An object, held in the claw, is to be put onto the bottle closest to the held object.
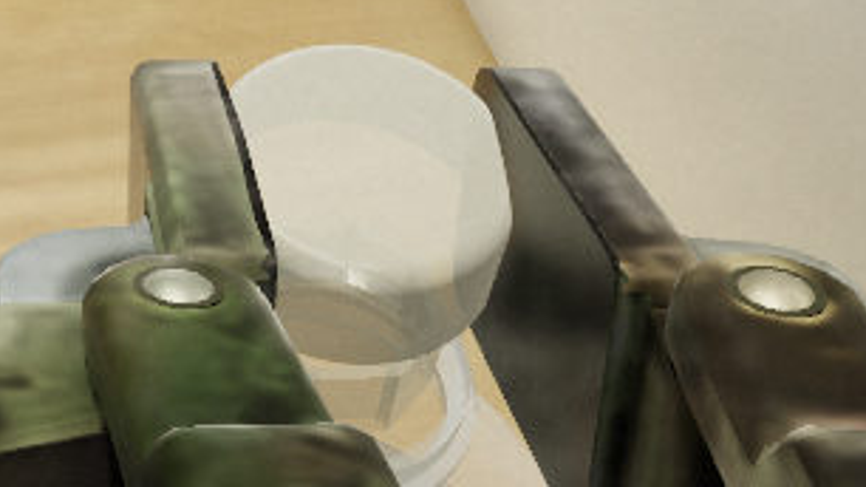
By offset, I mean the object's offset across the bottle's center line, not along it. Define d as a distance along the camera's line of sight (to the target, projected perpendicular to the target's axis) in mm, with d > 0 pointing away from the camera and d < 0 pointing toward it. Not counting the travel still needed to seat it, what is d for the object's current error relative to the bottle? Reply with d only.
-5.7

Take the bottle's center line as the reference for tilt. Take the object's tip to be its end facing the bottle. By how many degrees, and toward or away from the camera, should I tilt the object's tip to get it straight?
5 degrees, toward the camera.

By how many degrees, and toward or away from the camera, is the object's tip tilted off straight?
5 degrees, away from the camera.

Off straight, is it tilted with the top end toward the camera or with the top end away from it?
Top toward
